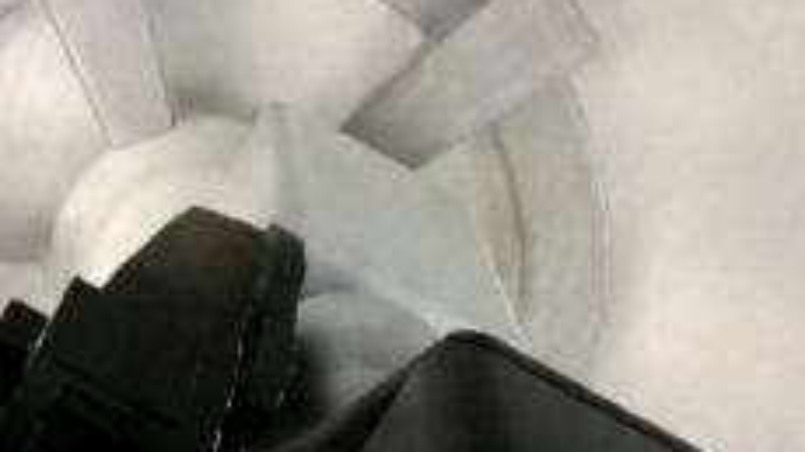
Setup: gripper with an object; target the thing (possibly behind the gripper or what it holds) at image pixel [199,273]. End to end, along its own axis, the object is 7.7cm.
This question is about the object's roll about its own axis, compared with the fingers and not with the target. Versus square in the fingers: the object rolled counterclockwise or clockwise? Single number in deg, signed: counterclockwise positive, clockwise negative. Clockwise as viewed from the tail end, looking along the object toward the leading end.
0
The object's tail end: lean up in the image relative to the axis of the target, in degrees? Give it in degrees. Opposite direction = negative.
-4
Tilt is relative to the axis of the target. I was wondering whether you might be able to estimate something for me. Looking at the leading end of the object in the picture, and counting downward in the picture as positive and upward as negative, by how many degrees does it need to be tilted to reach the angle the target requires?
+4°
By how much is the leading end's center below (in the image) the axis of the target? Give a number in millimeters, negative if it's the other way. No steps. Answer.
-7
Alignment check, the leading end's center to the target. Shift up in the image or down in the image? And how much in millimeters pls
Down, 7 mm
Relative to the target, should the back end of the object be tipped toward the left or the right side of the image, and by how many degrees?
Toward the left side, 2 degrees
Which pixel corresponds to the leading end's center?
x=317, y=251
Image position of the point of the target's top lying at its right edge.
x=315, y=273
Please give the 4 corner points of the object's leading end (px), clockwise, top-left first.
x=272, y=93, x=476, y=205, x=361, y=406, x=157, y=297
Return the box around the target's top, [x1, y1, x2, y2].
[85, 159, 313, 388]
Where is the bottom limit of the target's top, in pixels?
x=199, y=389
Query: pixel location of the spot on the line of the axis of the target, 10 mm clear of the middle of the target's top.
x=195, y=290
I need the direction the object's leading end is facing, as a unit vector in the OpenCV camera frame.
[-0.05, -0.06, 1.00]
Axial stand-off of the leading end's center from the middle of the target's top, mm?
Unclear when looking along the axis: roughly 3 to 26 mm. A look from the side would help.
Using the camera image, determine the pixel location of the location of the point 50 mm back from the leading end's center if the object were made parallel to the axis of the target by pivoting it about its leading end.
x=328, y=358
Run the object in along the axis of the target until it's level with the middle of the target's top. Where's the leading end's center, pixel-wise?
x=314, y=228
